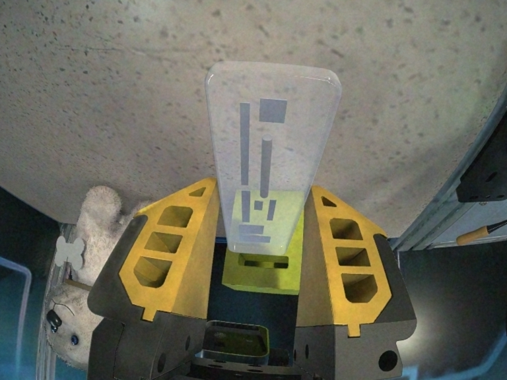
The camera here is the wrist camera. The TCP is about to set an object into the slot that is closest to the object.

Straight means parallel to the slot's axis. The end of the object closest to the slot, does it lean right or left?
It leans left.
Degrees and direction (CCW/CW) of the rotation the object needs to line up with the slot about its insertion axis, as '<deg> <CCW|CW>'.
3 CW
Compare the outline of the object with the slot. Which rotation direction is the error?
Counterclockwise
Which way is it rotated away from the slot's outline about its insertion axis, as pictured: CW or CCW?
CCW
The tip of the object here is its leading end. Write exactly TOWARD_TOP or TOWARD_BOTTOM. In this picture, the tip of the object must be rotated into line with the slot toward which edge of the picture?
TOWARD_TOP
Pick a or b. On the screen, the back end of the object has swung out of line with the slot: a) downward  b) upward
b
